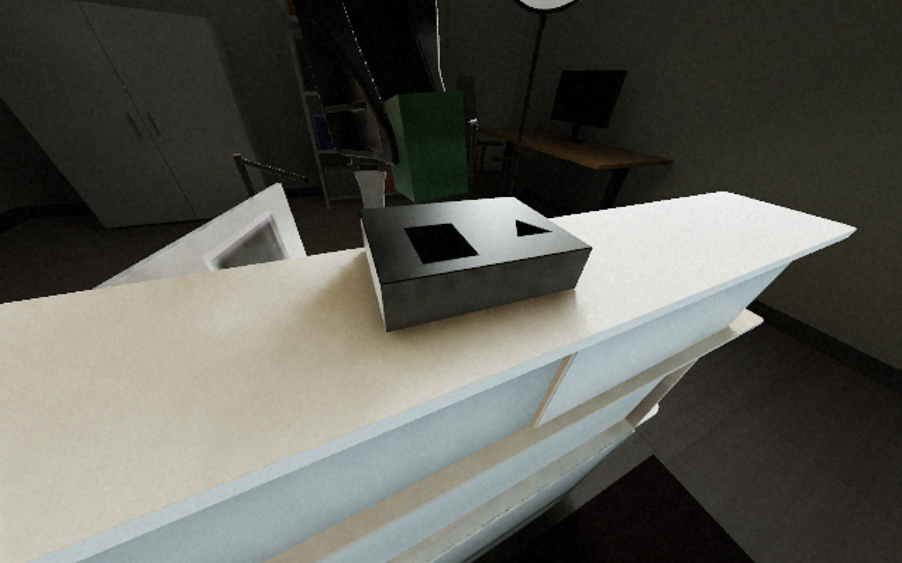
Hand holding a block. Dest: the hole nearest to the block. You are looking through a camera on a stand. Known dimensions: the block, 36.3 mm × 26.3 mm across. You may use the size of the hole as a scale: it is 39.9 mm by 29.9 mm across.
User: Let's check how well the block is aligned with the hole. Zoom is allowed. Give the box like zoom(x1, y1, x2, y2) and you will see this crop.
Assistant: zoom(280, 50, 570, 340)
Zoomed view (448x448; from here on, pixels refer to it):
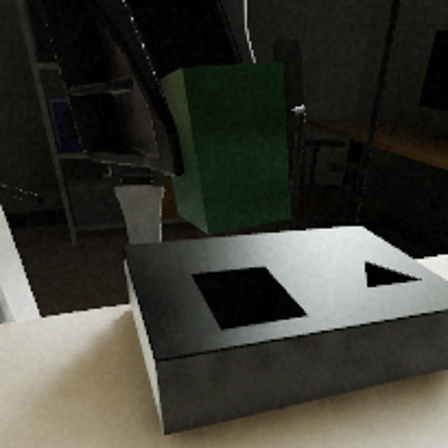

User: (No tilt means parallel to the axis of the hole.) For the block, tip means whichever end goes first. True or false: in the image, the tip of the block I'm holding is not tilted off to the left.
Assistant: True

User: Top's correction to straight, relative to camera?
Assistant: 6° toward the camera.

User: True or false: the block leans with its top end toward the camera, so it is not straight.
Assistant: False

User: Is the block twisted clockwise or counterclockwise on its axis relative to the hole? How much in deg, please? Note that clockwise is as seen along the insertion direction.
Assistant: 3 degrees counterclockwise

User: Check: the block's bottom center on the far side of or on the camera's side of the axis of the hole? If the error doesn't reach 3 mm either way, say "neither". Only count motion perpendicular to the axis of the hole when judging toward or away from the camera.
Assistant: far side

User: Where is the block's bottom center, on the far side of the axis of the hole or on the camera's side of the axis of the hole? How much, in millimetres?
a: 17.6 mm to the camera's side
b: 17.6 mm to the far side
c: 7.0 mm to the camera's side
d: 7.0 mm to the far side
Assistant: d

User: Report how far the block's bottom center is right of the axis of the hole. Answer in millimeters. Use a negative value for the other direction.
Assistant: -5.9

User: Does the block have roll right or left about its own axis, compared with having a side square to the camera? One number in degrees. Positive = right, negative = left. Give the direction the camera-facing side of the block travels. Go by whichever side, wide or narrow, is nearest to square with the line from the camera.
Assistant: 18

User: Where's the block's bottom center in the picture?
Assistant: (230, 216)

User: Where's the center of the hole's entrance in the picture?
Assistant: (245, 293)

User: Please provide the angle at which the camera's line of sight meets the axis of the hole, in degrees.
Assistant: 62

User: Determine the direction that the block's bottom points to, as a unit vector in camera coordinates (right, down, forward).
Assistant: [0.09, 0.85, 0.52]

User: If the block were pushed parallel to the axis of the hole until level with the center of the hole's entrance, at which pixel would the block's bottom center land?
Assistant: (229, 283)
